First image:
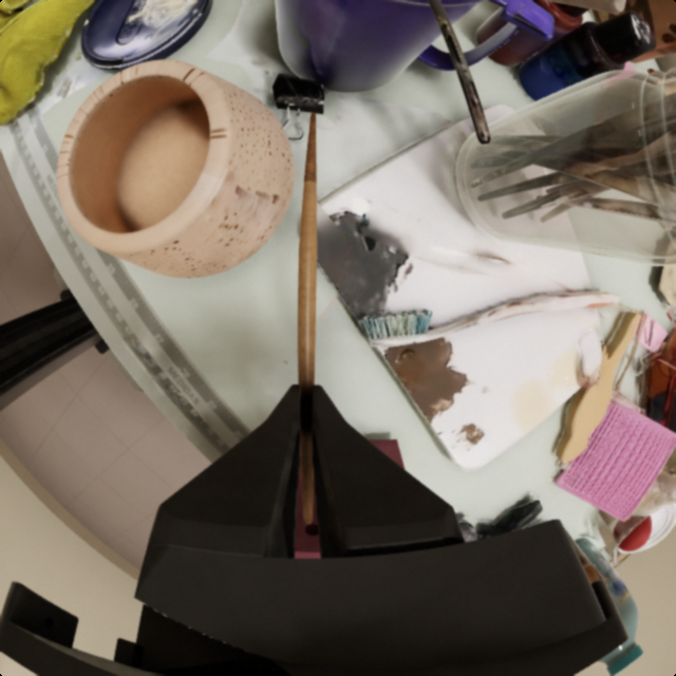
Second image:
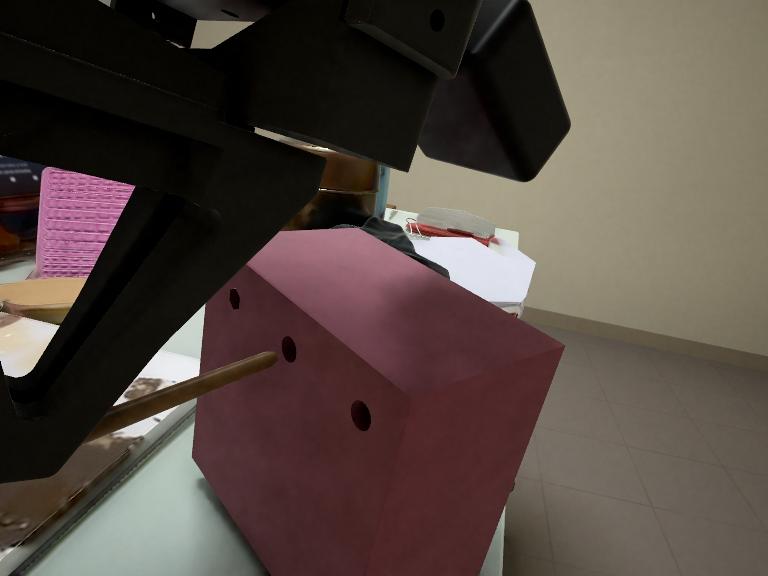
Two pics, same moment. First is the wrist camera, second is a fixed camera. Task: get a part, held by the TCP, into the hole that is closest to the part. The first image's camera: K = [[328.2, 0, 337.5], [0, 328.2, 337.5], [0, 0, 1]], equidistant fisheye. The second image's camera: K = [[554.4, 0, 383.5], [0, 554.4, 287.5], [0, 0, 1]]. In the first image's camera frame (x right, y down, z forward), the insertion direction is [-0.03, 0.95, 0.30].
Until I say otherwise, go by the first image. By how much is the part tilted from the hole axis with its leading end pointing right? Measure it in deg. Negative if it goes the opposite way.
-1

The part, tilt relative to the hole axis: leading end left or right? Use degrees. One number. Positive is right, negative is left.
-1

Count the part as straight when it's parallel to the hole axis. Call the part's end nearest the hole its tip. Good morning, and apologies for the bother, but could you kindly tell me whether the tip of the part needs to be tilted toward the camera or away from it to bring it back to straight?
Away

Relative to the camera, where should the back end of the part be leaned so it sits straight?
Toward the camera
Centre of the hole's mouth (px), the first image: x=312, y=529
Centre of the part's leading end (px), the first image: x=308, y=522
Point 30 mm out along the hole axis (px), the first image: x=311, y=482
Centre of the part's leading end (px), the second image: x=275, y=356
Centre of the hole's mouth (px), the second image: x=288, y=349
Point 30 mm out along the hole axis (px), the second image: x=171, y=374
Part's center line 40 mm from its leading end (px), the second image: x=103, y=423
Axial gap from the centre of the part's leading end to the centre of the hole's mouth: 5 mm
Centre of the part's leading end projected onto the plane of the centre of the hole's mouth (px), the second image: x=292, y=352
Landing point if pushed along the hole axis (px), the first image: x=308, y=529
